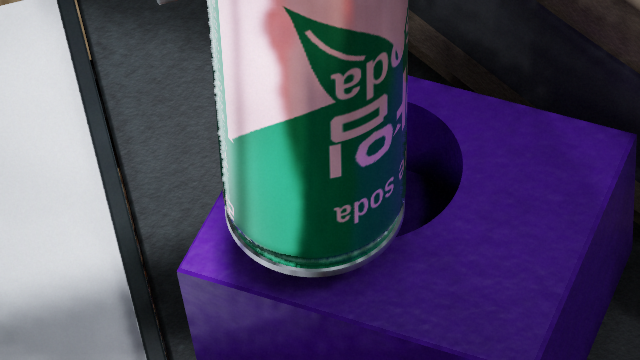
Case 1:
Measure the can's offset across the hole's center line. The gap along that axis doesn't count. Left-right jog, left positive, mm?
-17.5 mm

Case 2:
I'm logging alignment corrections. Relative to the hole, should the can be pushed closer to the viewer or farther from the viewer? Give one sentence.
It should be pushed farther from the viewer.

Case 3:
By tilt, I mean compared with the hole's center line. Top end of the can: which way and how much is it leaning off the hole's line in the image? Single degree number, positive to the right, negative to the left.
4°

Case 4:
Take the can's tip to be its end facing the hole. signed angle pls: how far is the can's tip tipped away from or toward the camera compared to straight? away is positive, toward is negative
-2°

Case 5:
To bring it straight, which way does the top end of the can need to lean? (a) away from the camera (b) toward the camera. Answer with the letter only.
b
